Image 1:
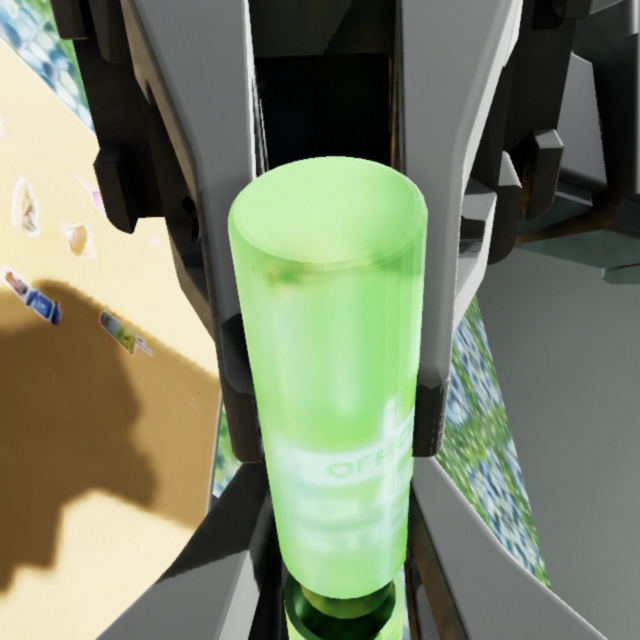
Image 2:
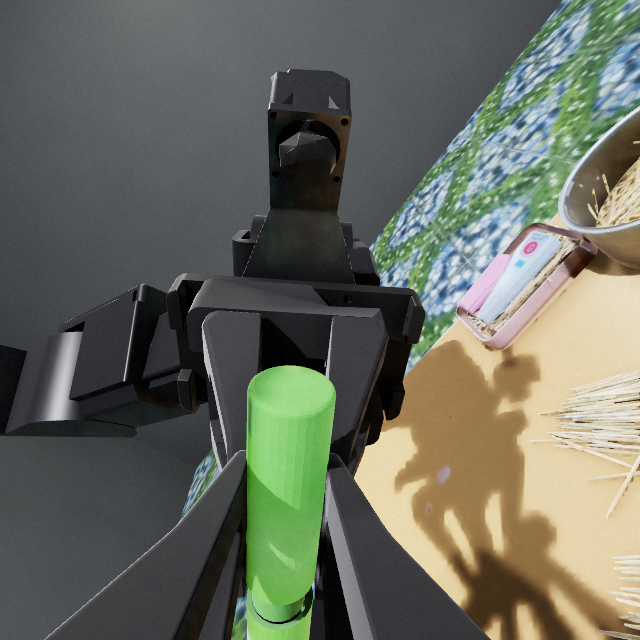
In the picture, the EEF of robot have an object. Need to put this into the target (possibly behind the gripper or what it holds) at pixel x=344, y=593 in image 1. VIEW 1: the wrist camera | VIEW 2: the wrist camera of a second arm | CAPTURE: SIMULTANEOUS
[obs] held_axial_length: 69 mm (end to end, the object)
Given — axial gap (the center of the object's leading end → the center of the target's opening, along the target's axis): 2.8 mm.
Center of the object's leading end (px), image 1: [346, 573]
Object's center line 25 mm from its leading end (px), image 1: [341, 478]
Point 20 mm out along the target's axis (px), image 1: [342, 520]
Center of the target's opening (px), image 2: [280, 593]
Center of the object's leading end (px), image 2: [278, 594]
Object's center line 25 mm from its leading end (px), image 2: [282, 530]
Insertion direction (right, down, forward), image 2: [-0.07, 0.91, 0.42]
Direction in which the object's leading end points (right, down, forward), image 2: [-0.08, 0.91, 0.40]
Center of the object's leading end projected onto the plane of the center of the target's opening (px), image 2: [278, 600]
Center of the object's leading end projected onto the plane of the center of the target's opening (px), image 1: [346, 582]
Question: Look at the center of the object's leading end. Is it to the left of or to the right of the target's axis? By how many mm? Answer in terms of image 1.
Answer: 0 mm
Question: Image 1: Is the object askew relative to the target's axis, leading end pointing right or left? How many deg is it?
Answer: 1 deg right
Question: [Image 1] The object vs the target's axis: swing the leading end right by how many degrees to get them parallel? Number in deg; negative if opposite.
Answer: -1
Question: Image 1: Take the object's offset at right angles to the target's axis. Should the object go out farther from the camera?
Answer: No
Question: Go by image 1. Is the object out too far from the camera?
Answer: Yes
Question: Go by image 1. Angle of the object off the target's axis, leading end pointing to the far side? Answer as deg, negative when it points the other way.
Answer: 1
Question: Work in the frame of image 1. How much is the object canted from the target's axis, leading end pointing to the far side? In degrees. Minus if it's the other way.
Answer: 1
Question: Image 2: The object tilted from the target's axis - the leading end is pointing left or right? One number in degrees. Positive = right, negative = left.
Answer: -1
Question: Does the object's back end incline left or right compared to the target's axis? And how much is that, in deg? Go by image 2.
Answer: 1 deg right
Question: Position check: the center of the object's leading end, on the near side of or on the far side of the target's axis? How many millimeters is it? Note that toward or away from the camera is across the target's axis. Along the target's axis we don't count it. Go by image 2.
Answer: 2 mm to the near side
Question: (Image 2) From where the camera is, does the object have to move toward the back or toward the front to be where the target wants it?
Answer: back
